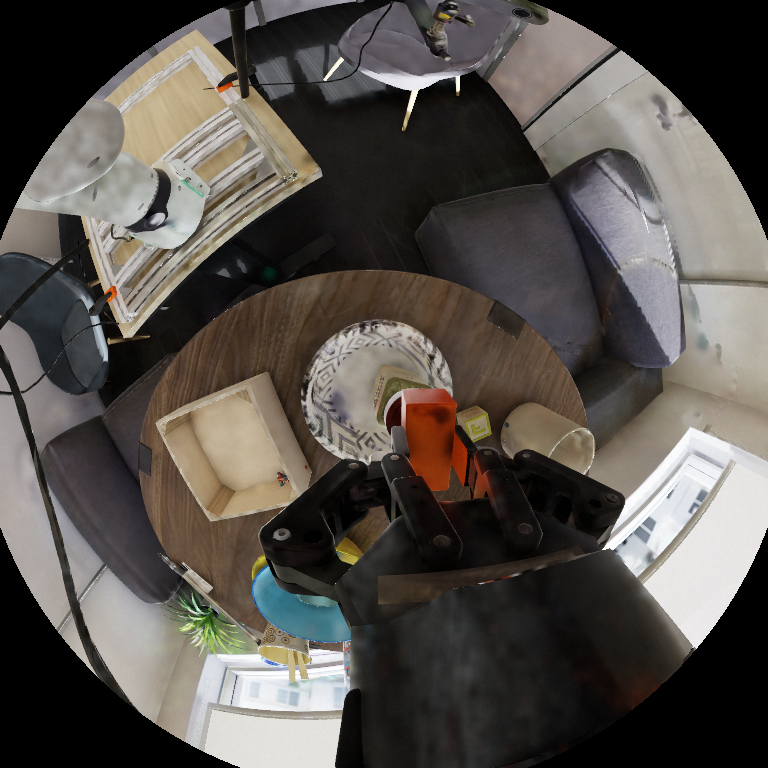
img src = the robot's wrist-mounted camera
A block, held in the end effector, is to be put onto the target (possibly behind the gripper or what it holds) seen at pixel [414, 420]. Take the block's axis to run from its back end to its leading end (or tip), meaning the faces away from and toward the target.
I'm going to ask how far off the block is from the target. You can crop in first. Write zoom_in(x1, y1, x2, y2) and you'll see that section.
zoom_in(340, 350, 490, 500)
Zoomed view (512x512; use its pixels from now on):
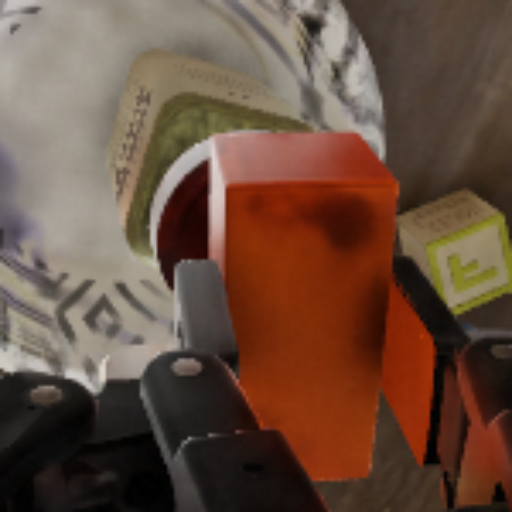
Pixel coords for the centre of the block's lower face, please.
[280, 275]
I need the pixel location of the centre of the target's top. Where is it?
[255, 239]
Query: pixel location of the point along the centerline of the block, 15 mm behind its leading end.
[292, 309]
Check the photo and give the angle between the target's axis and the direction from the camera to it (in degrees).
23
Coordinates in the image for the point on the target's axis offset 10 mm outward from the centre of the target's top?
[265, 256]
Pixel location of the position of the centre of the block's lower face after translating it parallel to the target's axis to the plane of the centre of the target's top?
[258, 239]
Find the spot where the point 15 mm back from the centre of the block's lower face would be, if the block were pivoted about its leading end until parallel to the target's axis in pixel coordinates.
[299, 305]
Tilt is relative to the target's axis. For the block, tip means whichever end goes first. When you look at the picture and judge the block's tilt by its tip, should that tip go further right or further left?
The tip should go further left.
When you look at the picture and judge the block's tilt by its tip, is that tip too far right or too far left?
The tip is too far right.
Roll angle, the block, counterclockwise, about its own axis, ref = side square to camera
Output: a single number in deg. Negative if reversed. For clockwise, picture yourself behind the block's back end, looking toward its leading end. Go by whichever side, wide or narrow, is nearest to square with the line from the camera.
-19
